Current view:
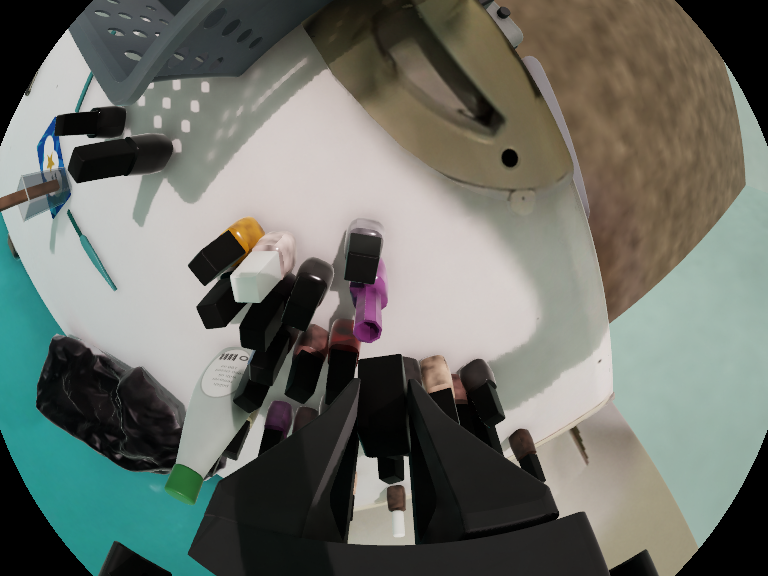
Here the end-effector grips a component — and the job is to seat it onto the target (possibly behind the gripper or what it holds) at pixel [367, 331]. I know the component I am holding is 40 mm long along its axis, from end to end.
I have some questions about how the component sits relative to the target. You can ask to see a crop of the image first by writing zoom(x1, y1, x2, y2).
zoom(230, 250, 440, 460)
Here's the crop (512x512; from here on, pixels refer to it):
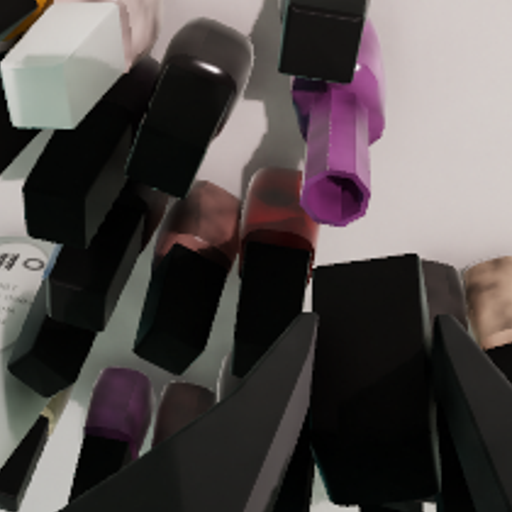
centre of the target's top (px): (334, 199)
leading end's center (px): (372, 301)
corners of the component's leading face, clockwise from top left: (309, 266), (419, 251), (431, 333), (330, 346)
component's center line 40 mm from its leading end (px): (378, 475)
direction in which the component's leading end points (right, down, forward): [-0.02, -0.36, 0.93]
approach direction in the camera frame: [-0.03, -0.44, 0.90]
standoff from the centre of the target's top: 24.8 mm
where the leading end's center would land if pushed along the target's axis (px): (369, 221)
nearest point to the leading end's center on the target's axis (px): (332, 277)
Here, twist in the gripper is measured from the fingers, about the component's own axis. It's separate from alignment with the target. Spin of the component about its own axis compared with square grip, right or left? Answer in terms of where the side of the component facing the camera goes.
left
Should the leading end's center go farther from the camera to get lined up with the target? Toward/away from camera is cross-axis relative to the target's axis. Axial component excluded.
no
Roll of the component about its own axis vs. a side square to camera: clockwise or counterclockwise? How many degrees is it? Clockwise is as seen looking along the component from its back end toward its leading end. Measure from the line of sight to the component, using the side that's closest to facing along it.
counterclockwise, 8°
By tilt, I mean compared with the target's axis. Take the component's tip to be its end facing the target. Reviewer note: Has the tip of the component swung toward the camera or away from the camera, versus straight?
The tip has swung 5° away from the camera.
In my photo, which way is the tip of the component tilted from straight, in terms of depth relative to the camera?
Away from the camera
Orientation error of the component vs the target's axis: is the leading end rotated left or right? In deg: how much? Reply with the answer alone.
right, 1°
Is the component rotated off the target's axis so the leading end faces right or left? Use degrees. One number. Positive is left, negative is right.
-1
